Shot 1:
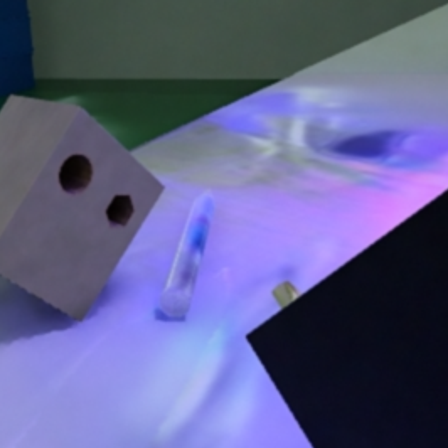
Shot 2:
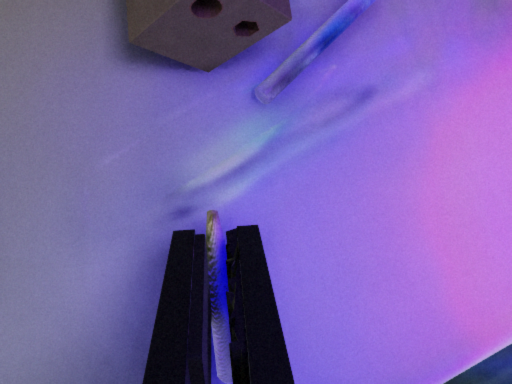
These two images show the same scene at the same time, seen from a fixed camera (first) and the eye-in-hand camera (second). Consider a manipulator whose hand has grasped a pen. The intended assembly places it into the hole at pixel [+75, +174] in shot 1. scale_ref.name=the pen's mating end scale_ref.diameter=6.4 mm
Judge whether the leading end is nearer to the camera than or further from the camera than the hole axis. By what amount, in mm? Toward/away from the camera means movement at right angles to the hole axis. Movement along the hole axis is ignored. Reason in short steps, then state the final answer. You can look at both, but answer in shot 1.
Shot 1: leading end at x=277, y=284, hole at x=75, y=174
Shot 2: leading end at x=212, y=210, hole at x=206, y=8
Let g be the gap along the axis, d the offset away from shot 1's camera, and s the offset downward in shot 1
s ≈ 6.7 mm
In shot 1 it looks 36.2 mm out along the axis: 0.59 g + 0.81 d - 0.03 s = 36.2
In shot 2 it looks -5.1 mm across the axis (right is positive): 0.87 d - 0.5 s = -5.1
Solving: g = 64.5 mm, d = -2.0 mm
Answer: 2.0 mm nearer
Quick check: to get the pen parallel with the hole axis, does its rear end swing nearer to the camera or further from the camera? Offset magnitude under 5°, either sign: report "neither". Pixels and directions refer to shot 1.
Nearer
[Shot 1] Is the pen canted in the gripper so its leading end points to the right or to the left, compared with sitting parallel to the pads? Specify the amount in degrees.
Hard to tell from this view: probably between 24° left and 7° right. A closer look or another angle would help.
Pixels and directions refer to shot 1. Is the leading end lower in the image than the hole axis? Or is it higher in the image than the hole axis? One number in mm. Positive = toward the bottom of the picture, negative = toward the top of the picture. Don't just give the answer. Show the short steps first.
Leading end at x=277, y=284, hole at x=75, y=174
Gap along the axis ≈ 64.5 mm
Pushed straight in, it lands at x=60, y=198
Its miss has a component of 27.7 px toward the bottom of the picture
Scale that way ≈ 4.11 px/mm
Offset = 27.7 / 4.11 = 6.7 mm
Answer: 6.7
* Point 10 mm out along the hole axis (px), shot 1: x=99, y=182
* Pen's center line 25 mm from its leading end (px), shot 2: x=219, y=282
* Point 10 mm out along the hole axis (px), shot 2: x=209, y=35
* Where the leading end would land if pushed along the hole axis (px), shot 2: x=192, y=18
